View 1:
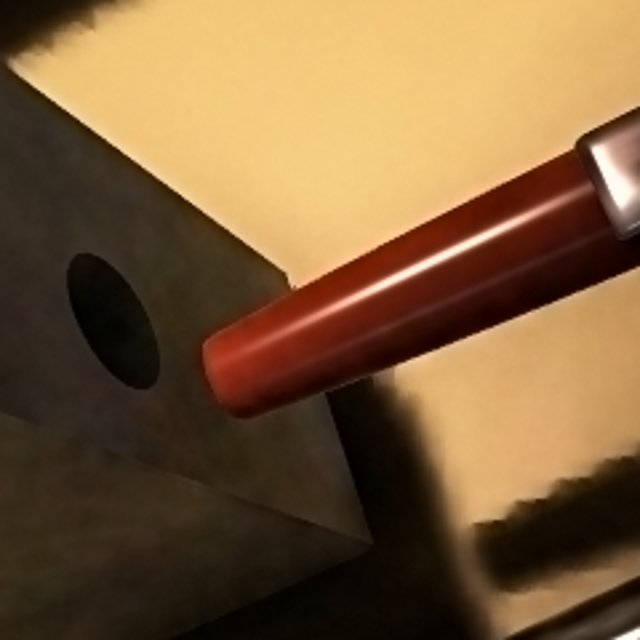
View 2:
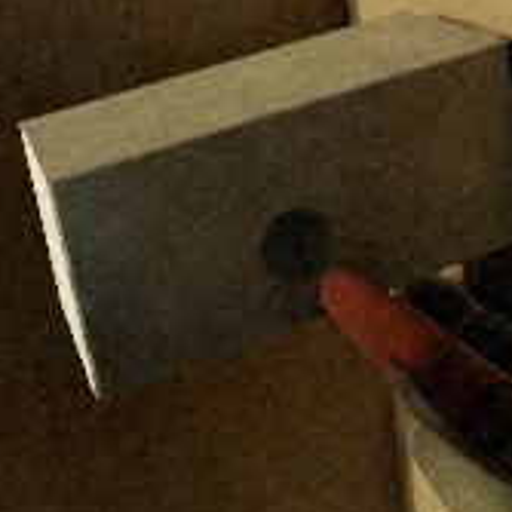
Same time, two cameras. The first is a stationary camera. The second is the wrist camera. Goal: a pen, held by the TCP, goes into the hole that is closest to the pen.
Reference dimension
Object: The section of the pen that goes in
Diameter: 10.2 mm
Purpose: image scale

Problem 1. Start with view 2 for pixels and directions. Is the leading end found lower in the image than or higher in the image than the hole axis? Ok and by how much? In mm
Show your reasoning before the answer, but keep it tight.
Leading end at [341, 289], hole at [296, 246]
Gap along the axis ≈ 6.0 mm
Pushed straight in, it lands at [329, 278]
Its miss has a component of 36.3 px down in the image
Scale that way ≈ 5.76 px/mm
Offset = 36.3 / 5.76 = 6.3 mm
Answer: 6.3 mm lower
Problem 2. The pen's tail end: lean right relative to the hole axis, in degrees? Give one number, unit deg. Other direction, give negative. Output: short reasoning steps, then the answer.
Leading end at [341, 289]
50 mm back along its center line: [478, 405]
If it were straight, that would be at [460, 407]
The difference has a component of 18.3 px right
At about 6.88 px/mm, that's 18.3 / 6.88 = 2.7 mm
Its tail end leans asin(2.7 / 50) = 3° that way, so its leading end points left
Answer: 3
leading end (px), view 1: [222, 381]
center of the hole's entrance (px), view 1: [115, 320]
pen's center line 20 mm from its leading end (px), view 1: [437, 283]
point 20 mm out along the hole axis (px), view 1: [316, 213]
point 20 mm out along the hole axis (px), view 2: [332, 282]
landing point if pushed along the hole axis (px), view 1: [163, 411]
